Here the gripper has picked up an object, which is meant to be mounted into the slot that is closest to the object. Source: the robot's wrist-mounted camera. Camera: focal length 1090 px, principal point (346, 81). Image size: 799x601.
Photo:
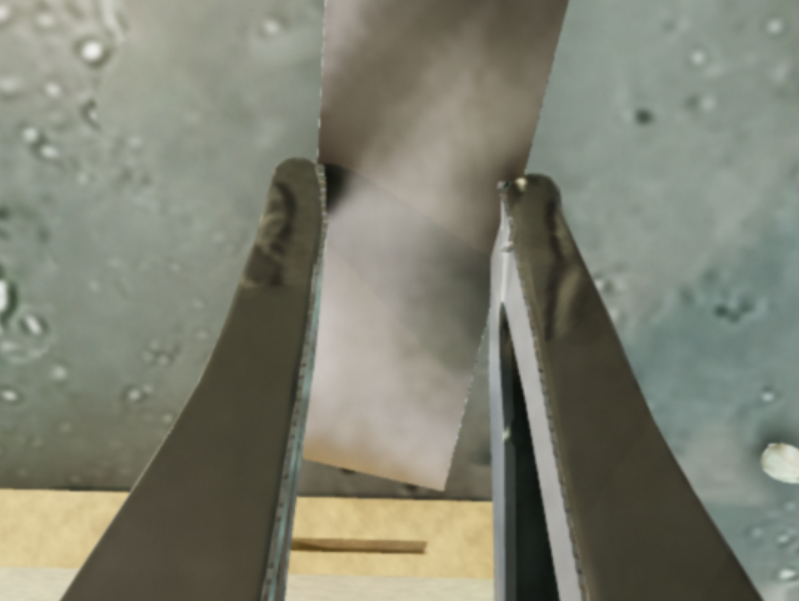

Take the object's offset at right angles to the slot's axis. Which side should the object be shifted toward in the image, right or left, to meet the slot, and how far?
Left, 2.6 mm

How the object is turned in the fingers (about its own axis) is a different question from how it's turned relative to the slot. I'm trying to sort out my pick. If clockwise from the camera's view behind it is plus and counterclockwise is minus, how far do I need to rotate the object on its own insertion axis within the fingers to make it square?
-9°

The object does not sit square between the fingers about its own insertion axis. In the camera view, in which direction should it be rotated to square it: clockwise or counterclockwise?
Counterclockwise

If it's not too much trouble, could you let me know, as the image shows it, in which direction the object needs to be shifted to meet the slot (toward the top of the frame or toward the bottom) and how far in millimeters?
Toward the bottom of the frame, 9.2 mm

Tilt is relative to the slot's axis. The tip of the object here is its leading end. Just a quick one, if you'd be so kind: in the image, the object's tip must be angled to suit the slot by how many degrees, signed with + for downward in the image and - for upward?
-10°

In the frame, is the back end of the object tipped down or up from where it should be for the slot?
up

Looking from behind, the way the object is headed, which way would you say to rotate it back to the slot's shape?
Counterclockwise.

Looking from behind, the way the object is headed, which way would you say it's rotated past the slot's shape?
Clockwise.
